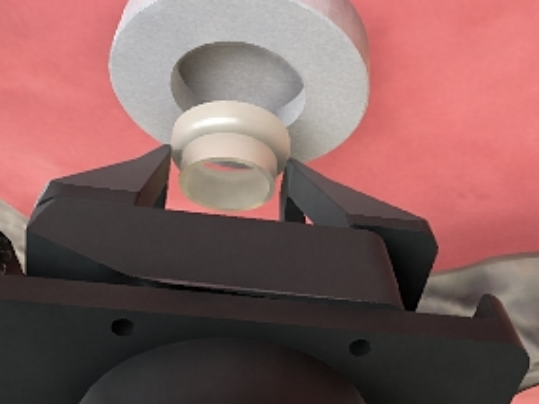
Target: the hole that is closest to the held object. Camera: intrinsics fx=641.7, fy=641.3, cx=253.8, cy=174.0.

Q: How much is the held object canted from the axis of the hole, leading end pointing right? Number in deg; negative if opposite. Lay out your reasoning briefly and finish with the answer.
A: Leading end at (230, 140)
10 mm back along its center line: (228, 165)
If it were straight, that would be at (226, 164)
The difference has a component of 2.4 px right
At about 3.18 px/mm, that's 2.4 / 3.18 = 0.8 mm
Its tail end leans asin(0.8 / 10) = 5° that way, so its leading end points left
Answer: -5

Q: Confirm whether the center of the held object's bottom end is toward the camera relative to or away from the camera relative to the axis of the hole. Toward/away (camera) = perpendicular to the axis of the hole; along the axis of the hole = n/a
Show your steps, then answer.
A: Leading end at (230, 140), hole at (237, 93)
Gap along the axis ≈ 8.7 mm
Pushed straight in, it lands at (234, 119)
Its miss has a component of 27.0 px away from the camera
Scale that way ≈ 2.07 px/mm
Offset = 27.0 / 2.07 = 13.0 mm
Answer: away

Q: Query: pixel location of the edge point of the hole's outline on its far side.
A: (230, 135)

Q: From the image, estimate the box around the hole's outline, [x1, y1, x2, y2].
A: [170, 40, 305, 137]

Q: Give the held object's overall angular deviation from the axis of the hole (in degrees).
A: 4
